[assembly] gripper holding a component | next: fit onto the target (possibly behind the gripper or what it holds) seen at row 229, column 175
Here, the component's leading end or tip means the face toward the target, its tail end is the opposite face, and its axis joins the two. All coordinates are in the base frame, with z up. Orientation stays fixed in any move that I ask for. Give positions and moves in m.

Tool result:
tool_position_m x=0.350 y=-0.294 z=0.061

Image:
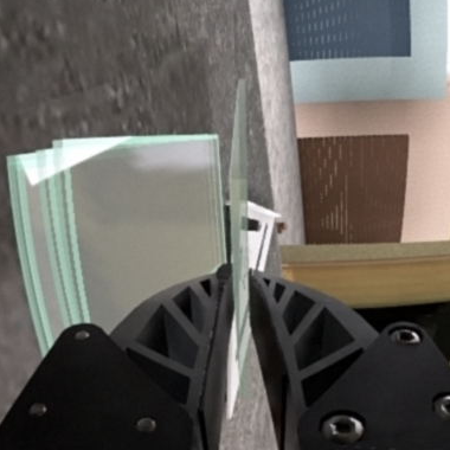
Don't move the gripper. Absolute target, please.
x=0.350 y=-0.294 z=0.061
